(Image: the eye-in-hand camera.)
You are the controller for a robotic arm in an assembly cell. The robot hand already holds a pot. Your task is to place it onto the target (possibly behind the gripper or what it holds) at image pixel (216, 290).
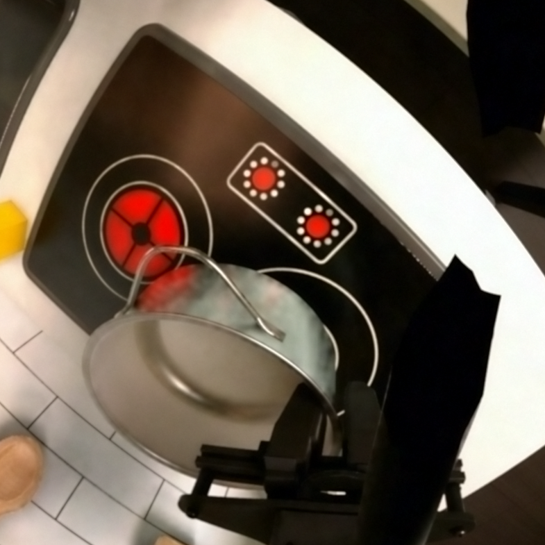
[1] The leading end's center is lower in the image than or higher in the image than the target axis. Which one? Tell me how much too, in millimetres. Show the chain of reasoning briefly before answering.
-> Leading end at (234, 346), target at (216, 290)
Gap along the axis ≈ 21.6 mm
Pushed straight on, it lands at (245, 328)
Its miss has a component of 37.6 px down in the image
Scale that way ≈ 1.63 px/mm
Offset = 37.6 / 1.63 = 23.1 mm
So: 23.1 mm lower
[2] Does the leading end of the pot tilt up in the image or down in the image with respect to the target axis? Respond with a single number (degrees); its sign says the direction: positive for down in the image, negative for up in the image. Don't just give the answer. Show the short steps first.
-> Leading end at (234, 346)
50 mm back along its center line: (203, 422)
If it were straight, that would be at (200, 404)
The difference has a component of 21.1 px down in the image
At about 1.89 px/mm, that's 21.1 / 1.89 = 11.2 mm
Its tail end leans asin(11.2 / 50) = 13° that way, so its leading end points up in the image
So: -13
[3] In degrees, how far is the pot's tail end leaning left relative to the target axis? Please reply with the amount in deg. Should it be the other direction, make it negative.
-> 2
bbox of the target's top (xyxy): [25, 31, 488, 481]
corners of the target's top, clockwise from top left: (144, 31), (488, 337), (293, 481), (25, 266)
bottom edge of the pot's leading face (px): (250, 404)
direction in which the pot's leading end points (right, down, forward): [0.09, -0.66, 0.75]
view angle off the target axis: 29°
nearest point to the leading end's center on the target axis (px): (202, 305)
